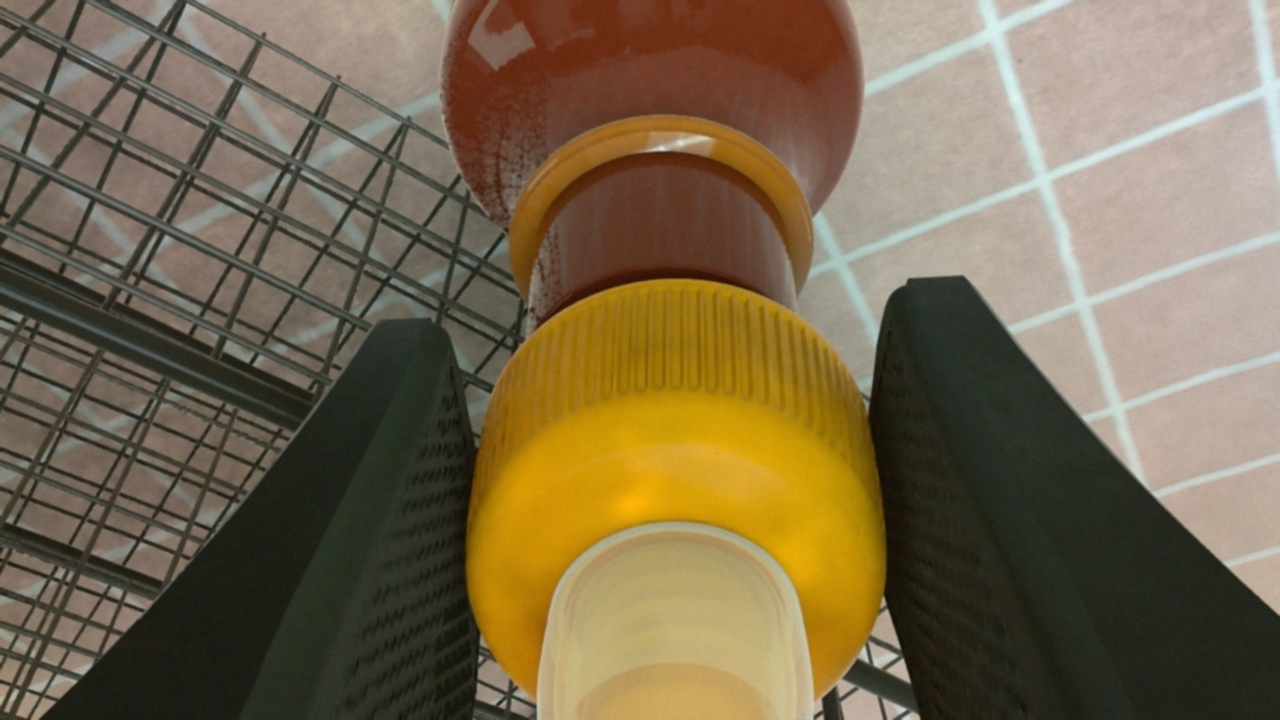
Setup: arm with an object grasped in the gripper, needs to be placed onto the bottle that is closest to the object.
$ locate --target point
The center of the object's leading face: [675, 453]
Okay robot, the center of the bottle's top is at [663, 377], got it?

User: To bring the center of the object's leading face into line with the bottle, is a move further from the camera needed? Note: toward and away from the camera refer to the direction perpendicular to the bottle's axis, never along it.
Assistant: no
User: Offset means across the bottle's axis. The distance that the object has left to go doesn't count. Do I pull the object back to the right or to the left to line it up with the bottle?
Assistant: left
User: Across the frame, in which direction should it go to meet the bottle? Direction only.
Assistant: left
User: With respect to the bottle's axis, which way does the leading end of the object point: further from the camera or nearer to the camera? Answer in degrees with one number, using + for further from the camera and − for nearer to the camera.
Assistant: 14
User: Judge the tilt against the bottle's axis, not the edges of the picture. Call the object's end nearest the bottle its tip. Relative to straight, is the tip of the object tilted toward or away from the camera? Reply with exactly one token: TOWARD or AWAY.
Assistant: AWAY
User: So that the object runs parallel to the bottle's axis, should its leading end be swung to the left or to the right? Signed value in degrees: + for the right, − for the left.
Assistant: -1
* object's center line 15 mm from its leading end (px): [677, 562]
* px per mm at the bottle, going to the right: 11.5
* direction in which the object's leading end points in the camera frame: [0.02, -0.45, 0.89]
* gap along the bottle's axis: 7 mm
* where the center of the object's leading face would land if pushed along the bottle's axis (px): [673, 400]
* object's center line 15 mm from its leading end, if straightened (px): [681, 598]
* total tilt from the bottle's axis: 14 deg
